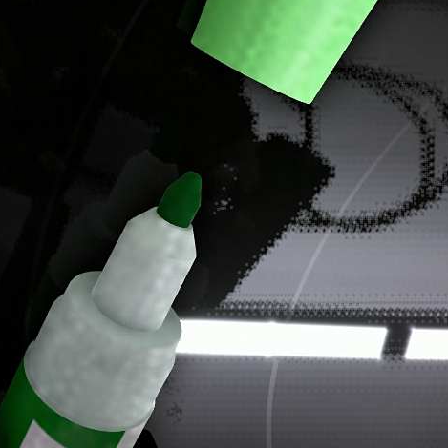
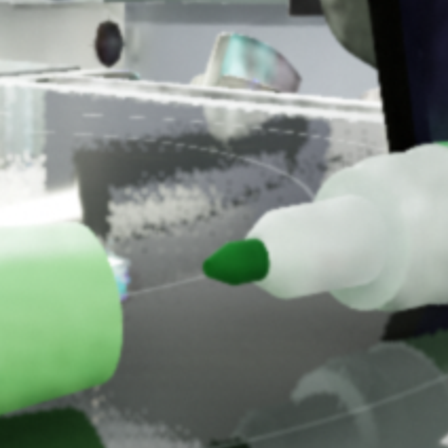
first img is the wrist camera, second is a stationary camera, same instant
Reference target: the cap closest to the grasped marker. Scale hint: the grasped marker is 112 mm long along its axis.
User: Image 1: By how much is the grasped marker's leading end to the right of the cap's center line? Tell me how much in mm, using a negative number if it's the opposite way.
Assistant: -0.2
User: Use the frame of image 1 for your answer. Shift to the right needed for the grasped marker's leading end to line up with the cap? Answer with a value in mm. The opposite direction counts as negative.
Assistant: +0.2
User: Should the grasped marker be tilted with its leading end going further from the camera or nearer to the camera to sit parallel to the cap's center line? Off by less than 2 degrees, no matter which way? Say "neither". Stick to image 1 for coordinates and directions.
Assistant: neither
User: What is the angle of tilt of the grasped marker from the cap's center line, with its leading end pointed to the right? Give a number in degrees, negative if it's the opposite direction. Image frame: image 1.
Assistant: 0
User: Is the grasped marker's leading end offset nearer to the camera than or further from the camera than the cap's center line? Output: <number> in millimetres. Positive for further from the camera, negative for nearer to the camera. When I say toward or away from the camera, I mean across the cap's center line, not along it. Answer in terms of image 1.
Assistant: -1.9
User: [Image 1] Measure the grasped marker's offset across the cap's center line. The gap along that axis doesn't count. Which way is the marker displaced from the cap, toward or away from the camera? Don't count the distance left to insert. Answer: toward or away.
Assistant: toward
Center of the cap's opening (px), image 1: [250, 72]
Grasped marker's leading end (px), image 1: [195, 174]
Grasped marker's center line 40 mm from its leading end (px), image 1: [62, 433]
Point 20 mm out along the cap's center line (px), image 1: [173, 220]
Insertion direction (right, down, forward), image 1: [0.44, -0.86, -0.26]
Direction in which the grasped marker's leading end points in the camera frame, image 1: [0.44, -0.87, -0.24]
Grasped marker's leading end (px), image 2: [206, 268]
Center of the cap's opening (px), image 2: [83, 304]
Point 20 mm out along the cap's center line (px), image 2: [258, 273]
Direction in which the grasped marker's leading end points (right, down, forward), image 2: [-0.89, 0.20, -0.41]
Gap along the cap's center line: 13.1 mm
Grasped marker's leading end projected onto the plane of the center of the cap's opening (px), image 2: [86, 288]
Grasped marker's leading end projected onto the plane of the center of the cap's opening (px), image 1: [248, 72]
